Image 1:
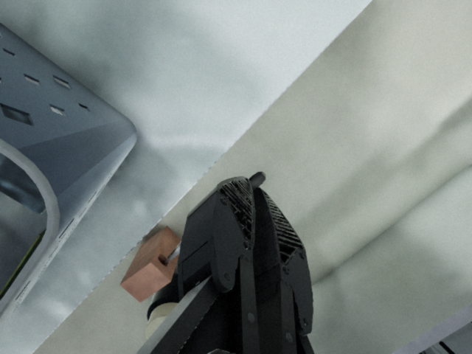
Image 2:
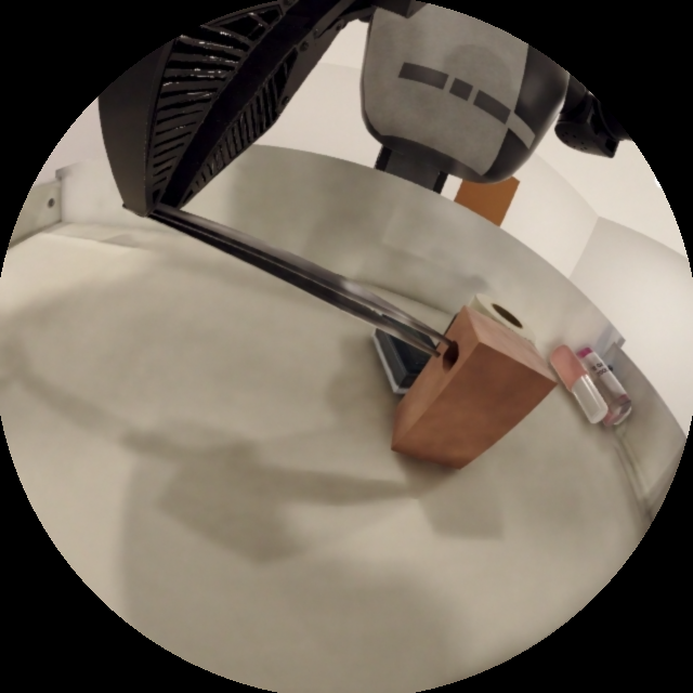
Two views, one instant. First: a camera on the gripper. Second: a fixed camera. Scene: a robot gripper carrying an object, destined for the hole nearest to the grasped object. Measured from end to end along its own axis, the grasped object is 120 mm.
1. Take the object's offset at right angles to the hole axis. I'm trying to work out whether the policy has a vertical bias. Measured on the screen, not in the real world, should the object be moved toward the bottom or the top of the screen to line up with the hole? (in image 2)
Bottom
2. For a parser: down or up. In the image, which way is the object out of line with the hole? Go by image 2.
up
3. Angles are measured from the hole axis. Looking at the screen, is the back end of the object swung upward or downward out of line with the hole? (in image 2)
upward
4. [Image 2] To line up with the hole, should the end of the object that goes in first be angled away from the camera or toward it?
toward
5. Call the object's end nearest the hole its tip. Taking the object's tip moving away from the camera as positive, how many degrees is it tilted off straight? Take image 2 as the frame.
13.6°
